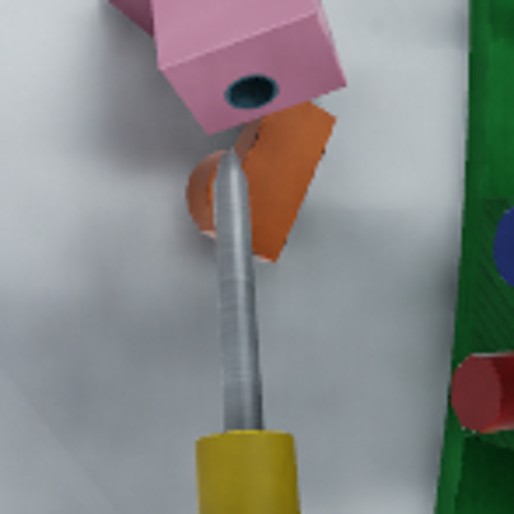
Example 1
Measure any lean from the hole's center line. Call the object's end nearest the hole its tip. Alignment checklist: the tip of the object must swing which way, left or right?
left
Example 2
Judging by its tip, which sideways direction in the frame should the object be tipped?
Left
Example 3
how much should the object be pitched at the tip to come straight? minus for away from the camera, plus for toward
-3°
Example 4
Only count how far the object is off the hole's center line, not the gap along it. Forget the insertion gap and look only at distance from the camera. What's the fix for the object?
Move it toward the camera.
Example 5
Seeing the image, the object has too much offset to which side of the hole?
The left
